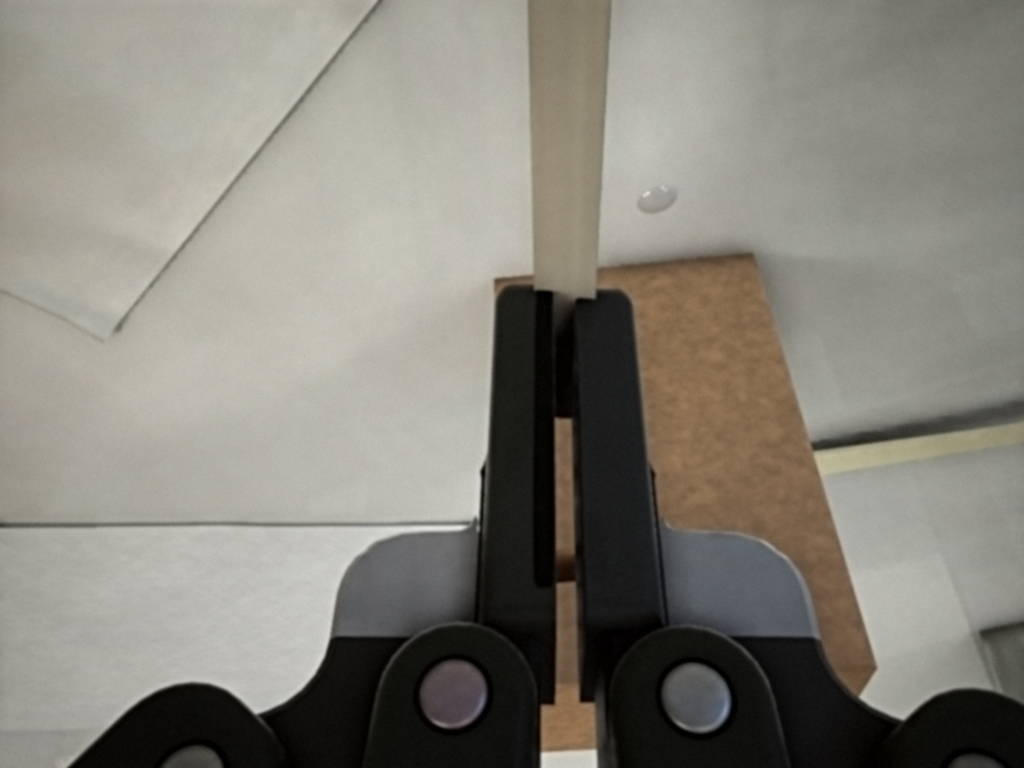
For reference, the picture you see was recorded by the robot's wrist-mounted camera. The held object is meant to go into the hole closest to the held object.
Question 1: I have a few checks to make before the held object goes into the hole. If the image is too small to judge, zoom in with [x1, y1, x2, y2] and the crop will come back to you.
[290, 80, 800, 590]
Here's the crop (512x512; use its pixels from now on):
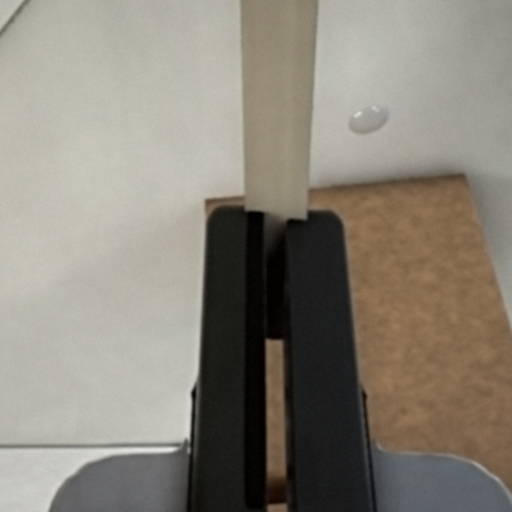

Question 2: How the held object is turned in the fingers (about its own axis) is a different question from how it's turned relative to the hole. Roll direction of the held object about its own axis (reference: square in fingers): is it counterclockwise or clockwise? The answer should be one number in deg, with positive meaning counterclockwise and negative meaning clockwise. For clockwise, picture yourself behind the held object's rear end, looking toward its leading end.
-6

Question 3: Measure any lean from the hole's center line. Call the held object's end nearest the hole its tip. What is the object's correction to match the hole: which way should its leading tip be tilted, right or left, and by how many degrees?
Right, 5 degrees

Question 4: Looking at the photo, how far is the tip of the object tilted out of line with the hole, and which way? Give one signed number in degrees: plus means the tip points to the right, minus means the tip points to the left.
-5°

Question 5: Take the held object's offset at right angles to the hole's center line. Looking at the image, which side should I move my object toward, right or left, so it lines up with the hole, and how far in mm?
Left, 1.0 mm

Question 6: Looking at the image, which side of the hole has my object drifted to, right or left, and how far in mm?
Right, 1.0 mm

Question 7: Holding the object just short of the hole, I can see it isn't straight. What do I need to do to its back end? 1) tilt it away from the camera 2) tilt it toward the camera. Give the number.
2

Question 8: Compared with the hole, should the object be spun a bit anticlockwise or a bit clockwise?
anticlockwise

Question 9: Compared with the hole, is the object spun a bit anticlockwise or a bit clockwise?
clockwise

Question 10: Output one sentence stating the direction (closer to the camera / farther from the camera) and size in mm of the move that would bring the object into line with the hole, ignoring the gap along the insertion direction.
Move it 4.0 mm closer to the camera.

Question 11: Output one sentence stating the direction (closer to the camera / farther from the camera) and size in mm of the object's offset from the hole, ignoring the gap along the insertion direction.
The object is 4.0 mm farther from the camera.

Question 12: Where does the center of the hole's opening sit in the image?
(285, 486)

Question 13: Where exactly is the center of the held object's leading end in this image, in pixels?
(274, 336)

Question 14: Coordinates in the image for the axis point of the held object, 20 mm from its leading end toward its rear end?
(276, 218)

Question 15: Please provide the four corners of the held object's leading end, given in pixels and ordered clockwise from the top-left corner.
(252, 330), (296, 334), (295, 342), (251, 339)

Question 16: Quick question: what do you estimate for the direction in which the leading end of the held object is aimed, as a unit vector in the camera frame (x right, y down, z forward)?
[0.03, 0.66, 0.75]

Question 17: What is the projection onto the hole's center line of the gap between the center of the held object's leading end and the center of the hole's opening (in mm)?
33.7

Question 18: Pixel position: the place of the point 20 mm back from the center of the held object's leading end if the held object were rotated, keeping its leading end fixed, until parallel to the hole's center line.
(261, 227)

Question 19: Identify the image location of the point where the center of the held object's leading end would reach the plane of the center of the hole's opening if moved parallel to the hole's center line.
(288, 462)
